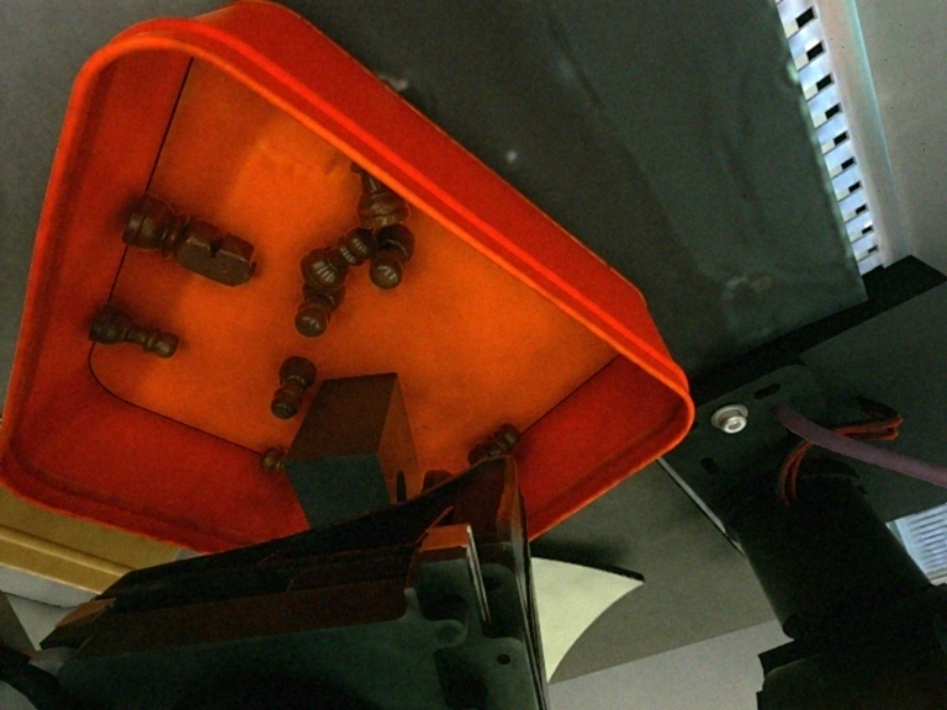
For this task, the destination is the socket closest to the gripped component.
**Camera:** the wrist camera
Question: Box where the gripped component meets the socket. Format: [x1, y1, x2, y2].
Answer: [340, 410, 470, 540]
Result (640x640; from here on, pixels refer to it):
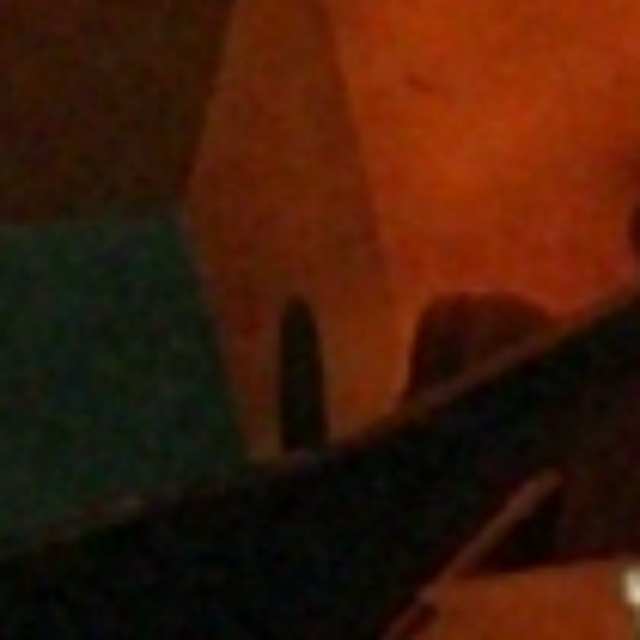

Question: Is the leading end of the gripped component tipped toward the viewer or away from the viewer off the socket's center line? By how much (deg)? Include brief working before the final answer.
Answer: If it were straight, the gripped component would be seen about 81° from end-on
It's seen about 66° from end-on
Its rear end leans 81 - 66 = 15° toward the viewer, so its leading end points away from the viewer
Final answer: Away, 15°
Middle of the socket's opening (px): (303, 402)
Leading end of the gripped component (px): (445, 395)
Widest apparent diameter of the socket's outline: 226 px
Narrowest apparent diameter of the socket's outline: 49 px
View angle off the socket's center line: 77°
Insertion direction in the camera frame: [-0.99, 0.11, 0.05]
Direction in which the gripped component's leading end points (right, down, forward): [-0.95, 0.12, 0.29]
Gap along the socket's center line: 12.1 mm
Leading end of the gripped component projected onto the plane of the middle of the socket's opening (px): (302, 409)
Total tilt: 14°
